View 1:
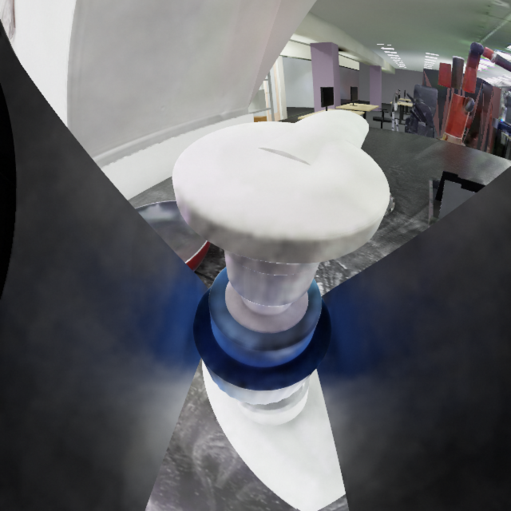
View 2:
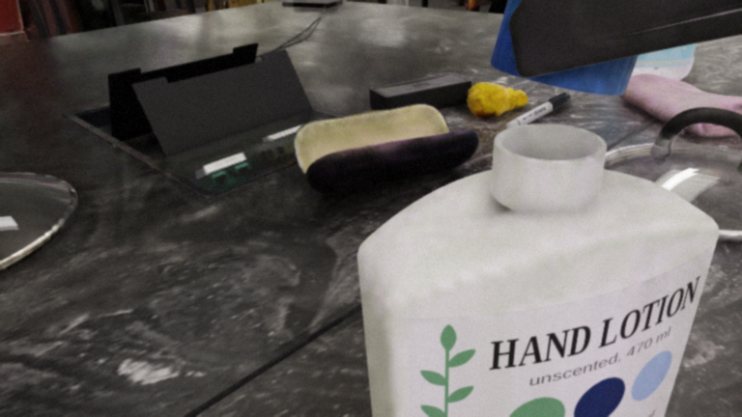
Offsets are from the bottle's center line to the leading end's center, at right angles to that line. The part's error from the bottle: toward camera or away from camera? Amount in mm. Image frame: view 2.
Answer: Toward camera, 1.8 mm.
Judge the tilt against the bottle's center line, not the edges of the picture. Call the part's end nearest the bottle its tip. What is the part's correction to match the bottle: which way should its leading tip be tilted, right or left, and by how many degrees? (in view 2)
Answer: Right, 11.0 degrees
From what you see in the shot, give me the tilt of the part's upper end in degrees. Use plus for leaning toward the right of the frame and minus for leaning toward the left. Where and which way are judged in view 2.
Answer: 11.0°
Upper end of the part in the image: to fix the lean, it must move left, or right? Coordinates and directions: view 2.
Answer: left
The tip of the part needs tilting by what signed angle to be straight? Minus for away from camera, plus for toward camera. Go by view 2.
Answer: -9.1°
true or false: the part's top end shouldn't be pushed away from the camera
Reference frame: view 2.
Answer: true
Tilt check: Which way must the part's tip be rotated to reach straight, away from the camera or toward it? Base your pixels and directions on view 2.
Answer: The tip must be rotated 9.1° away from the camera.
